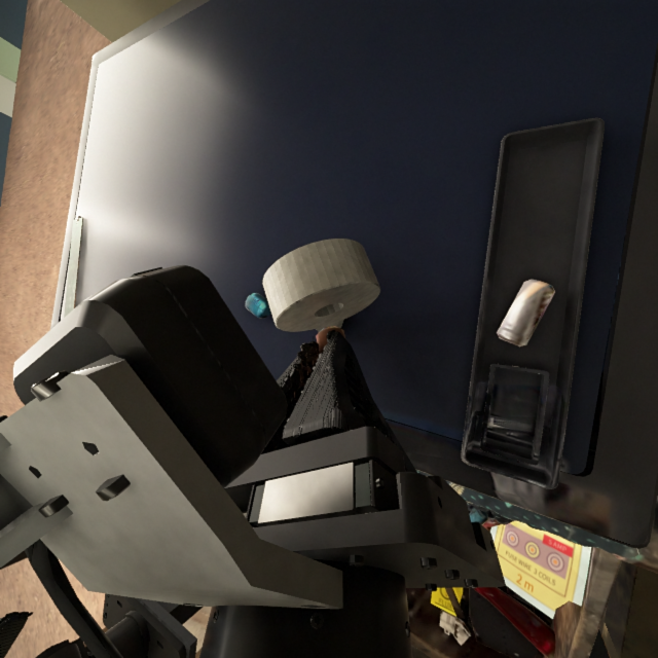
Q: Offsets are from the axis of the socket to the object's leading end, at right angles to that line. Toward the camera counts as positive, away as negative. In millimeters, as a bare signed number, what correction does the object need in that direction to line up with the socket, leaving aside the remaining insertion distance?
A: 4.2
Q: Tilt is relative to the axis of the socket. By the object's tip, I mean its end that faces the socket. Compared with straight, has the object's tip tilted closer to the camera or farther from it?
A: Farther from the camera.
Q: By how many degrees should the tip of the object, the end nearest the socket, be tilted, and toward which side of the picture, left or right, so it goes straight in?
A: 6.4° to the left
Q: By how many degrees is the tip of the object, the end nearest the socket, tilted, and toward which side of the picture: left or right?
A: 6.4° to the right
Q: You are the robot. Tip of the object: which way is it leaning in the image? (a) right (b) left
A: a
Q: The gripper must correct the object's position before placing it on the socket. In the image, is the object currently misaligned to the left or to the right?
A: To the left
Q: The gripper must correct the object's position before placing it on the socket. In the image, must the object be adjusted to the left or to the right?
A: To the right
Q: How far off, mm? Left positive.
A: 3.8 mm
